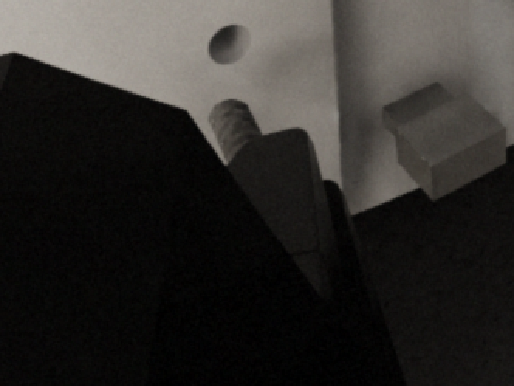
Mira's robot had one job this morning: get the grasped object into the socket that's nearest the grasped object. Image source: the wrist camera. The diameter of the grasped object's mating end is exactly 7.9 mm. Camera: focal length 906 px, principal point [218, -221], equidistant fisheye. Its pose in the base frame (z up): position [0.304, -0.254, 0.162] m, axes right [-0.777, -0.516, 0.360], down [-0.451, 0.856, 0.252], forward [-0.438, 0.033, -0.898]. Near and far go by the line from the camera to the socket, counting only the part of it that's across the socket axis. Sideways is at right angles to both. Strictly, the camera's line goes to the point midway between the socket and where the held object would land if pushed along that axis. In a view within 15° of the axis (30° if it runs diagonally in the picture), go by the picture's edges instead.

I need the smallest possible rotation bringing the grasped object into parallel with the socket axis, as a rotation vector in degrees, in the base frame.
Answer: [5, -4, 0]
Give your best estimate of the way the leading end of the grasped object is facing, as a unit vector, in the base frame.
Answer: [-0.06, -0.08, -0.99]
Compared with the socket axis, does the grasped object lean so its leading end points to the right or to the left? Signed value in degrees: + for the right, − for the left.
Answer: 6
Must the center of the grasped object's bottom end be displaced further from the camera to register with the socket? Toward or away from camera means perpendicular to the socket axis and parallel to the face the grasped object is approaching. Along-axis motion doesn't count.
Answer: no
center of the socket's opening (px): [230, 45]
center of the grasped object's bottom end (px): [228, 114]
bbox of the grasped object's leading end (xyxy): [208, 97, 249, 130]
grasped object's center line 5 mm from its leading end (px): [236, 130]
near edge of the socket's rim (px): [220, 30]
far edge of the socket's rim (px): [240, 59]
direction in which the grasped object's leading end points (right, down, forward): [-0.27, -0.29, 0.92]
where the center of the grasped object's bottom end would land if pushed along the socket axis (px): [205, 79]
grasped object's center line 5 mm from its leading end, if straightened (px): [238, 129]
